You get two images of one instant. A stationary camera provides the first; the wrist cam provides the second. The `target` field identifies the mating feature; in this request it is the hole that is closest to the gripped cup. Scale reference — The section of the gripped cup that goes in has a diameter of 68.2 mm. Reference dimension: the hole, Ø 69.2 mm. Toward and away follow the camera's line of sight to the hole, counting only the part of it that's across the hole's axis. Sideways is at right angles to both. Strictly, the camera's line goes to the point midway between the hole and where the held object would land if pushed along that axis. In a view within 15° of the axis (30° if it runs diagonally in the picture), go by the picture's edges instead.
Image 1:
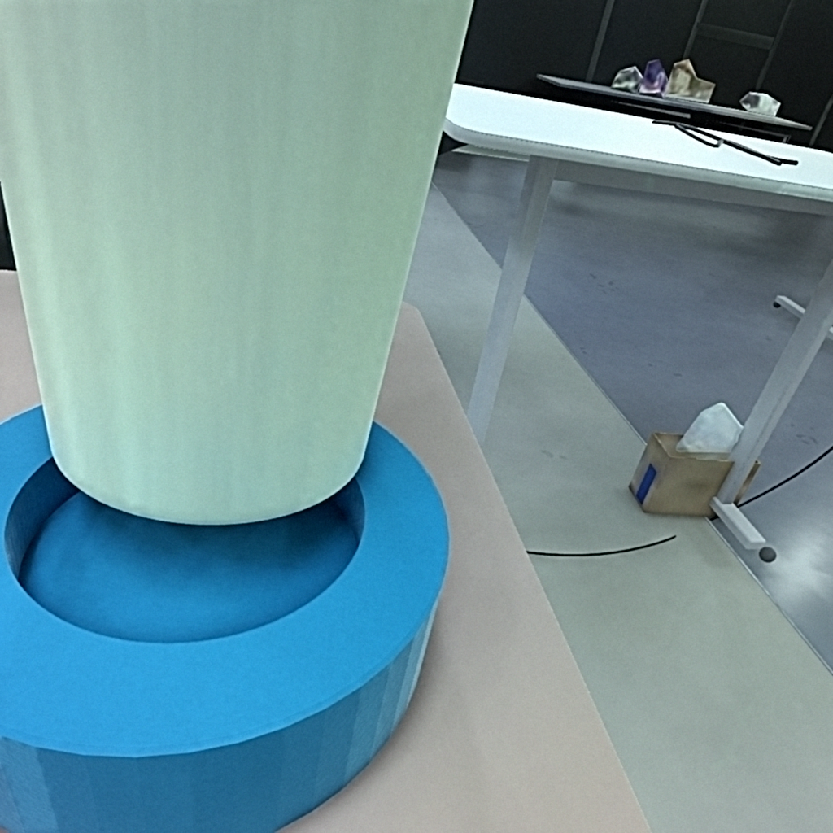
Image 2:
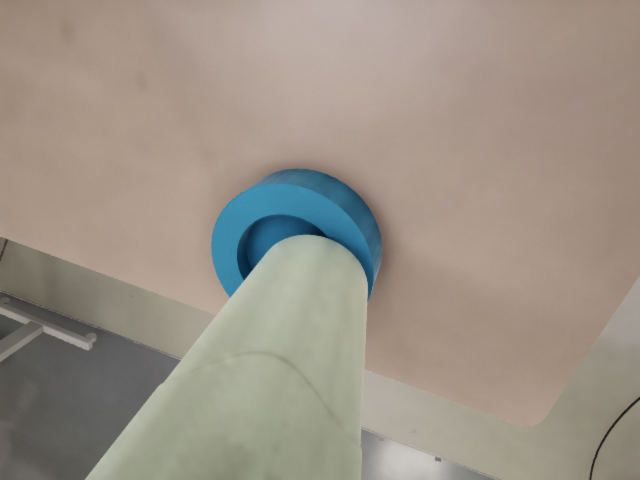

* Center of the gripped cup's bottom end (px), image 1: [219, 440]
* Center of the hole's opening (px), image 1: [199, 502]
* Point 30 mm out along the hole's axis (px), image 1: [195, 378]
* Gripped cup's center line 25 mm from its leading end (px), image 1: [222, 338]
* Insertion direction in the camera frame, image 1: [-0.16, 0.83, 0.54]
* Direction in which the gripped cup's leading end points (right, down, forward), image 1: [-0.17, 0.88, 0.44]
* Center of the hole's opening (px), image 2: [288, 266]
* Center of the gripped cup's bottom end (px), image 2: [312, 282]
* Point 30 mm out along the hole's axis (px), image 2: [269, 292]
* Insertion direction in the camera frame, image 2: [0.28, -0.41, 0.87]
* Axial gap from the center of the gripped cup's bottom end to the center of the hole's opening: 3.0 mm
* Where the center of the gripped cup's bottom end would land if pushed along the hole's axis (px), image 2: [314, 279]
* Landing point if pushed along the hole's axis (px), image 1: [219, 451]
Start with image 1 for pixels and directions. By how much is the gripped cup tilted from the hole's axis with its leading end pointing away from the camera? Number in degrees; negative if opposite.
-6
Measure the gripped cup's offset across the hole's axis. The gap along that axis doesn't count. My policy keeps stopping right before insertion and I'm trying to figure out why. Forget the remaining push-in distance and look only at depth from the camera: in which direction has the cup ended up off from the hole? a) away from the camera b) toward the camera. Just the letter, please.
a
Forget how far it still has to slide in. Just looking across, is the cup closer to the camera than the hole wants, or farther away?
farther away
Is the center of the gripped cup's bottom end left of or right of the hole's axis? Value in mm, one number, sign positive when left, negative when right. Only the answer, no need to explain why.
-4.3
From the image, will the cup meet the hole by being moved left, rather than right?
Yes
